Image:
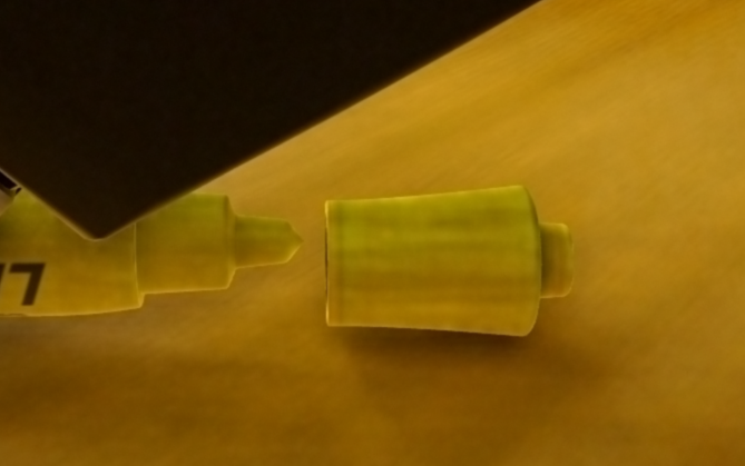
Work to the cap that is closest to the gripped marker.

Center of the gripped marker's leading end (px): [303, 241]
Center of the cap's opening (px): [326, 263]
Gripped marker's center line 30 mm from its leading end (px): [45, 241]
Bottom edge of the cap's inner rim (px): [327, 314]
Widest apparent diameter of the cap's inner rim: 102 px
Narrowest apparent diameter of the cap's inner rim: 2 px
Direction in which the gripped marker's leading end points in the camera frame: [0.99, 0.00, 0.12]
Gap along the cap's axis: 2.8 mm
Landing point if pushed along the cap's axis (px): [326, 240]
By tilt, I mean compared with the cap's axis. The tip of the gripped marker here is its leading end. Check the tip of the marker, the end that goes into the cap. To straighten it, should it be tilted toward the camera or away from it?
Toward the camera
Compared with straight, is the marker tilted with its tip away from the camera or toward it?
It's tilted with its tip away from the camera.
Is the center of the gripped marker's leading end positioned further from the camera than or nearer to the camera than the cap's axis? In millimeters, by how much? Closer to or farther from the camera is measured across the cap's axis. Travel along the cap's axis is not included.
Hard to tell from this view: probably between 23.0 mm nearer and 1.0 mm further. I'd look again from closer, or from another side.
